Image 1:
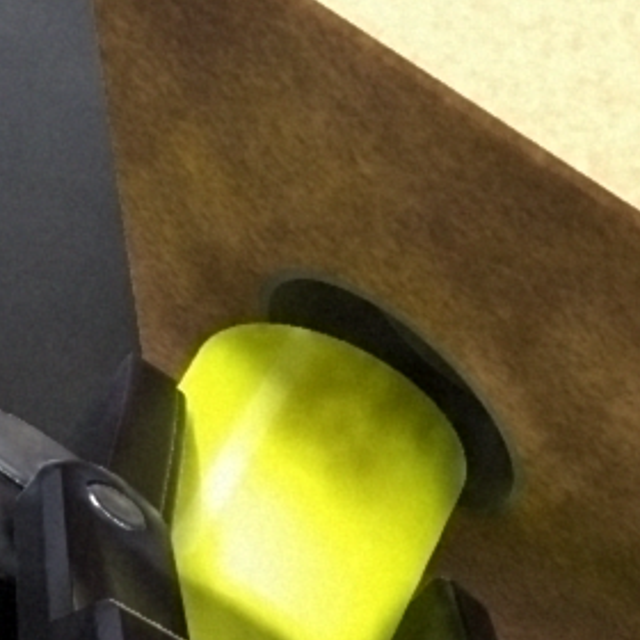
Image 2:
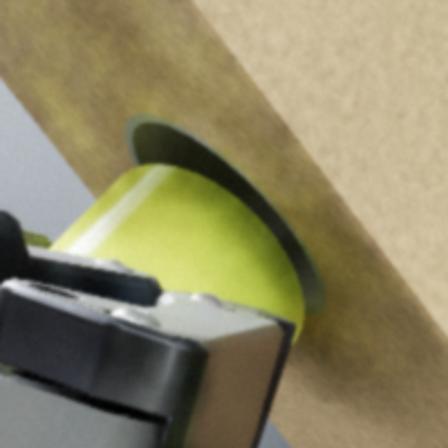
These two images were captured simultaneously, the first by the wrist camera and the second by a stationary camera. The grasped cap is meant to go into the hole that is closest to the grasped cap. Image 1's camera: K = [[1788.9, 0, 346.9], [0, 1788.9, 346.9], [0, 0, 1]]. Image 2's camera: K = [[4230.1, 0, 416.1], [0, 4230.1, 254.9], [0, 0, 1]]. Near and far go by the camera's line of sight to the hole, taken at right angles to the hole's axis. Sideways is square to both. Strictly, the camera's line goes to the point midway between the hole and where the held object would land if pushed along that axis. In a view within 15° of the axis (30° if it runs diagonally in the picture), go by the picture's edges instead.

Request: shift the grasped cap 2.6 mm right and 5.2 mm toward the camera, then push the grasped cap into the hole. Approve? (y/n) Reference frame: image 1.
No. Tilt the grasped cap's tail end 13° left and 10° away from the camera, pivoting on its leading end. Then make that move, and push it straight in.
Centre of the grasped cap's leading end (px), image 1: (328, 423)
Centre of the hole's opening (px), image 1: (387, 397)
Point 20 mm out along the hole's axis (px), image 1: (259, 536)
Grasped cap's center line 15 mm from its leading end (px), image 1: (268, 538)
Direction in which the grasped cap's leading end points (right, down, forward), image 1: [0.40, -0.74, 0.55]
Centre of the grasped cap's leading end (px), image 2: (206, 261)
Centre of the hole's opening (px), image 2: (224, 215)
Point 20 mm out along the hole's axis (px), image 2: (117, 322)
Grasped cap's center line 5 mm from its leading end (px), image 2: (183, 284)
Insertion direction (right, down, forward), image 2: [0.66, -0.67, 0.34]
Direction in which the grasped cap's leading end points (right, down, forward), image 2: [0.55, -0.59, 0.59]
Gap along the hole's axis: 4.4 mm
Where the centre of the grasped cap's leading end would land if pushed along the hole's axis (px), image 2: (229, 238)
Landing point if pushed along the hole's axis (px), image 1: (355, 394)
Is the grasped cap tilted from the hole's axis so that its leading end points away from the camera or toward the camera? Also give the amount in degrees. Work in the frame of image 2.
16° away
